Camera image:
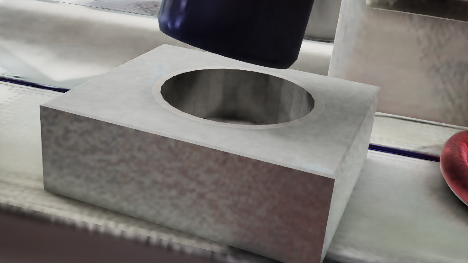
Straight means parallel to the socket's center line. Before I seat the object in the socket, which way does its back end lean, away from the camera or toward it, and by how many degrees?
Away from the camera, by 10 degrees.
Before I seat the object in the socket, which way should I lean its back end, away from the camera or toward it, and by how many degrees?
Toward the camera, by 10 degrees.
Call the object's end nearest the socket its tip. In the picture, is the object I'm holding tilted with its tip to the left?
Yes
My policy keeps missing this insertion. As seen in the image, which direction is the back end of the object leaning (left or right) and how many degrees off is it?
Right, 12 degrees
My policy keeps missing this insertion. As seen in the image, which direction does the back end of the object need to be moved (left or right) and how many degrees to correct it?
Left, 12 degrees
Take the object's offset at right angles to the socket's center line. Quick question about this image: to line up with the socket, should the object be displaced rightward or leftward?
It should be displaced rightward.
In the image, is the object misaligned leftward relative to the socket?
Yes
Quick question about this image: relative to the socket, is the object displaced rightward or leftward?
It's displaced leftward.
